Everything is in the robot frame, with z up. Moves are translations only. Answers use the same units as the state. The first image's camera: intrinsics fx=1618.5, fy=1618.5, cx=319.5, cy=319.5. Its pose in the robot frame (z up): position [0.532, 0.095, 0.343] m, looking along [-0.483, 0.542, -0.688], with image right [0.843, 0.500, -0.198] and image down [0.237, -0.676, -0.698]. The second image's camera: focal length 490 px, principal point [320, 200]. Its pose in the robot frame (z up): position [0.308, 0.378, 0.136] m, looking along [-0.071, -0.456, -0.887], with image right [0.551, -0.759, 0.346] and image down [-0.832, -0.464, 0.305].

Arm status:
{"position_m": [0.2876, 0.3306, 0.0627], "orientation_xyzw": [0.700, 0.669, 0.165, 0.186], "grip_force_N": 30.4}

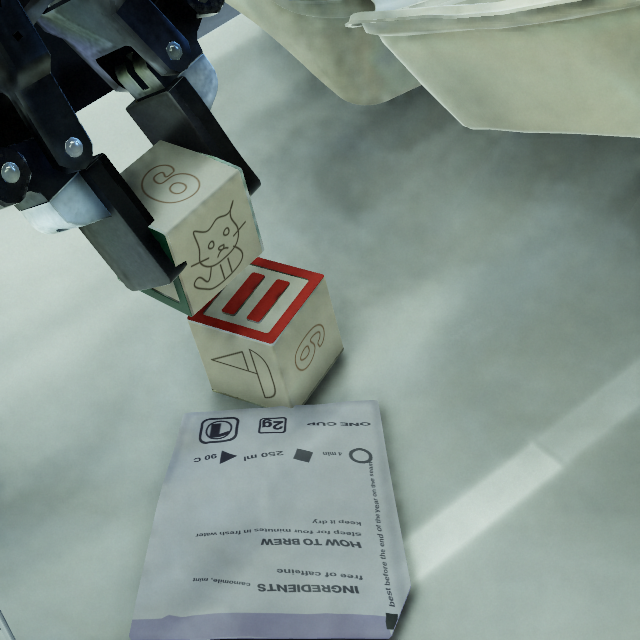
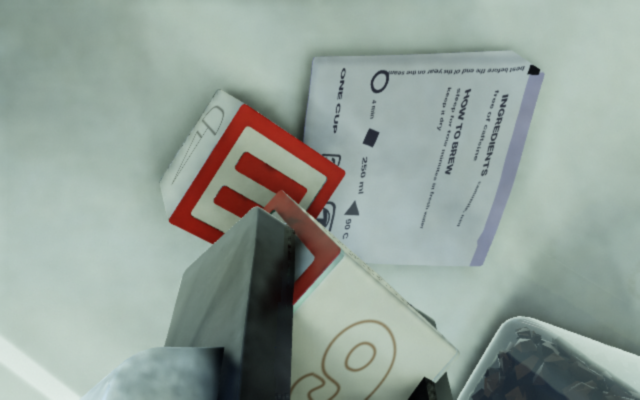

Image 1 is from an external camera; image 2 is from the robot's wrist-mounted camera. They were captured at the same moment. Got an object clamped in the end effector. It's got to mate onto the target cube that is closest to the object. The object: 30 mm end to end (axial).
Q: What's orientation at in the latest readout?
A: [0.700, 0.669, 0.165, 0.186]
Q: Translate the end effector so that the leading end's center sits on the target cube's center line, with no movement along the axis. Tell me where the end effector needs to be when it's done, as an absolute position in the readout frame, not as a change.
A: [0.2995, 0.3390, 0.0627]
